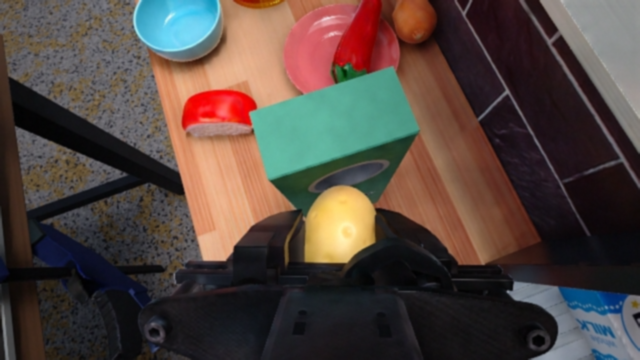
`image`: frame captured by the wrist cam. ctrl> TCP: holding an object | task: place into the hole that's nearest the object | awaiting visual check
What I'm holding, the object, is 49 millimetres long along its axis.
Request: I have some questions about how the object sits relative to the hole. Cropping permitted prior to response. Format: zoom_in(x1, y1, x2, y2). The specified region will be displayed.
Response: zoom_in(270, 120, 430, 280)
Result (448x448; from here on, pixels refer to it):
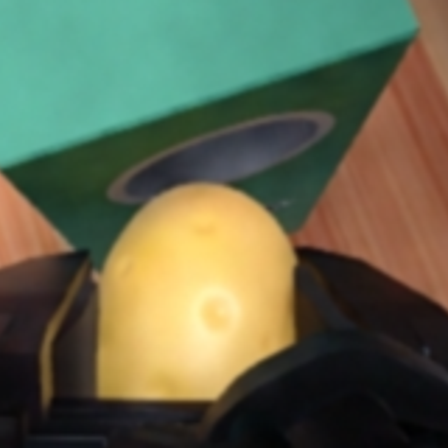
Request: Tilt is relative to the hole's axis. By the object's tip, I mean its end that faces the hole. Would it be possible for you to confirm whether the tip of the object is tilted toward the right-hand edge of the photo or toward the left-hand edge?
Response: It is tilted toward the right-hand edge.
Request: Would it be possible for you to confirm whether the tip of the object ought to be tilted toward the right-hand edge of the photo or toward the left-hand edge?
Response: It ought to be tilted toward the left-hand edge.
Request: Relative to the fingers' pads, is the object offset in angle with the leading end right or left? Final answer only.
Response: right
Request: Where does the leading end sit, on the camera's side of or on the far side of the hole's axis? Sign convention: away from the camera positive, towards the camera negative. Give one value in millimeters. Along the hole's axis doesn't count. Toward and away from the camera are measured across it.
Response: 0.3
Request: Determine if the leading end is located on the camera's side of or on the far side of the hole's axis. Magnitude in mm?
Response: far side, 0.3 mm
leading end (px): (207, 185)
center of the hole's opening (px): (221, 160)
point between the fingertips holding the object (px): (195, 324)
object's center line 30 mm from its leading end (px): (195, 381)
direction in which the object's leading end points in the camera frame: [0.08, -0.97, 0.24]
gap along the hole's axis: 3.0 mm
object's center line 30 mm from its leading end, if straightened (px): (271, 372)
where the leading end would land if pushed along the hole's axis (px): (201, 167)
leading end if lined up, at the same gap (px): (227, 178)
